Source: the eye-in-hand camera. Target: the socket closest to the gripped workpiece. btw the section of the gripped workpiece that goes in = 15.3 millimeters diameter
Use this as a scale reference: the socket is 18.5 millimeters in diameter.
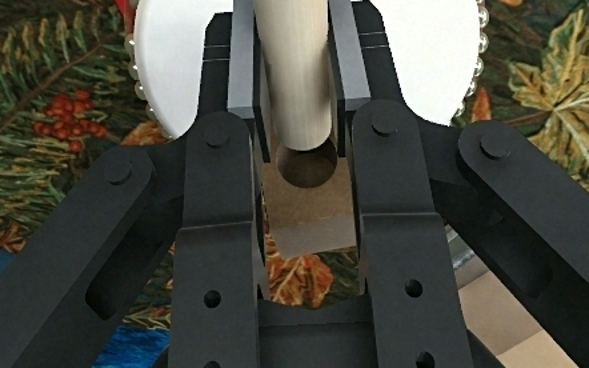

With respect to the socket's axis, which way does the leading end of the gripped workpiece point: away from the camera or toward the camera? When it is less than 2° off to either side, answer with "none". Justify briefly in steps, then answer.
Leading end at (302, 129)
30 mm back along its center line: (295, 49)
If it were straight, that would be at (295, 77)
The difference has a component of 29.3 px away from the camera
At about 3.91 px/mm, that's 29.3 / 3.91 = 7.5 mm
Its tail end leans asin(7.5 / 30) = 14° that way, so its leading end points toward the camera
Final answer: toward

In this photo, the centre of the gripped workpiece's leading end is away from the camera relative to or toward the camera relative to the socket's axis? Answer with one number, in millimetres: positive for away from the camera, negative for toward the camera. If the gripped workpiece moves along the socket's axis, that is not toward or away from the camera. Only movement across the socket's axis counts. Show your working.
Leading end at (302, 129), socket at (306, 157)
Gap along the axis ≈ 24.6 mm
Pushed straight in, it lands at (307, 160)
Its miss has a component of 2.7 px toward the camera
Scale that way ≈ 3.25 px/mm
Offset = 2.7 / 3.25 = 0.8 mm
Final answer: -0.8
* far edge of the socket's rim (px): (302, 128)
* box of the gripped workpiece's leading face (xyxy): [274, 106, 331, 153]
